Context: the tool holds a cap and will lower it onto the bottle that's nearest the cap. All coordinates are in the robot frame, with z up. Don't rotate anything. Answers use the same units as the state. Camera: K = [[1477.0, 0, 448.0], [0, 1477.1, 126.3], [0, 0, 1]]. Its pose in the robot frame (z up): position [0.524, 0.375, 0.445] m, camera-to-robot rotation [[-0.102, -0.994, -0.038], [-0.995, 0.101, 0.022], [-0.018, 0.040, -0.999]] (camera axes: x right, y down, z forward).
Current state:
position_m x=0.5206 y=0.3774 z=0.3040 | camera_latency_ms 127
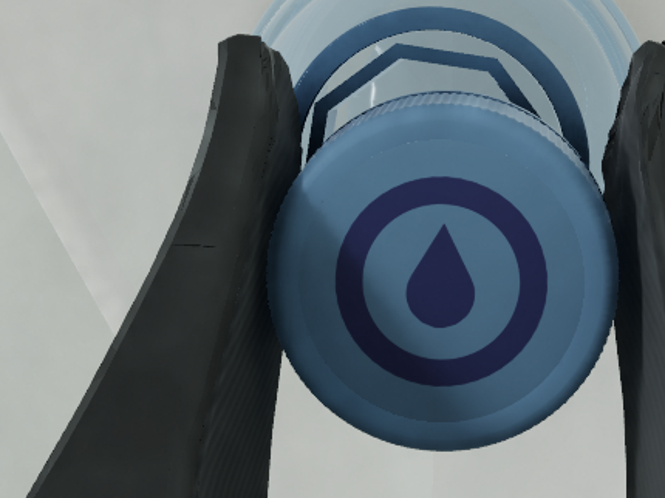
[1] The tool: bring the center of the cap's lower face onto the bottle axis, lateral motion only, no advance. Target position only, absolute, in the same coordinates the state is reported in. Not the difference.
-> x=0.5284 y=0.3786 z=0.3040
